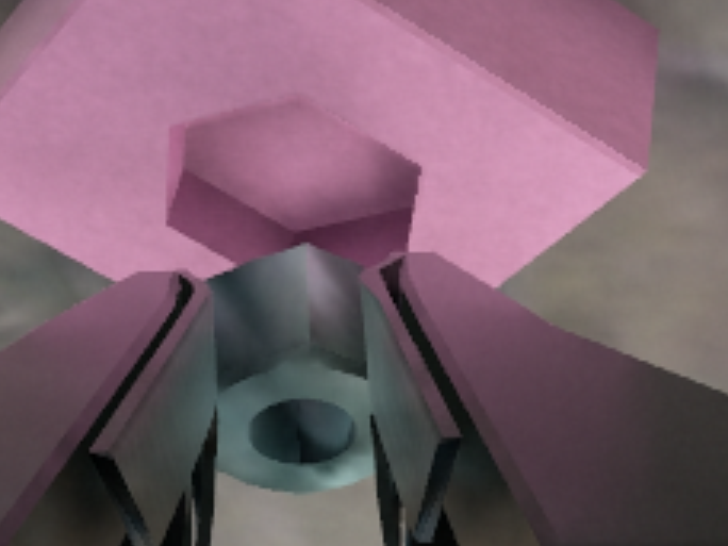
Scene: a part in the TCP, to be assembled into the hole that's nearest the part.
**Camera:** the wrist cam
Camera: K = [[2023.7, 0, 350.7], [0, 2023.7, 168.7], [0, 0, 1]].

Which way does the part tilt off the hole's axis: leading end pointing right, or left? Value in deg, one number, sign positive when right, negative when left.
-11
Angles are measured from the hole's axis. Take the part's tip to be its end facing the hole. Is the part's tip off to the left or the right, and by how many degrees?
The left, 11°
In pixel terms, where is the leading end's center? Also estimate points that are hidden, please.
(299, 316)
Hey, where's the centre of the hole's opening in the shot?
(289, 196)
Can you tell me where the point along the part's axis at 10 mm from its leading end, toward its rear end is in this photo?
(301, 421)
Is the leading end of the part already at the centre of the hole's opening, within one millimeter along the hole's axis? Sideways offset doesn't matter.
no
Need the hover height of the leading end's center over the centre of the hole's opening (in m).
0.0118 m
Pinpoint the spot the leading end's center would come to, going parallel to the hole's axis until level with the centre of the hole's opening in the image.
(325, 204)
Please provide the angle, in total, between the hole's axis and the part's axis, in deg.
11 deg
